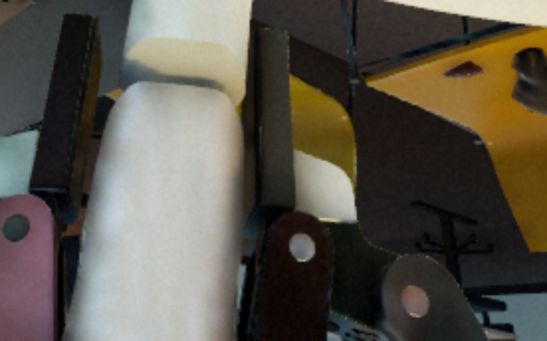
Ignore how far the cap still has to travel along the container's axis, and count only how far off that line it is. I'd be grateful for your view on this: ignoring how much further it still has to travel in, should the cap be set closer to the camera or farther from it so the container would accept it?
closer
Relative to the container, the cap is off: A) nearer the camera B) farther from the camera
B
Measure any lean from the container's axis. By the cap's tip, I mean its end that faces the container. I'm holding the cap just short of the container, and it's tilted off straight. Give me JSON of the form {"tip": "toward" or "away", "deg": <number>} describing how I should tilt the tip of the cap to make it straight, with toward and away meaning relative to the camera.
{"tip": "toward", "deg": 8}
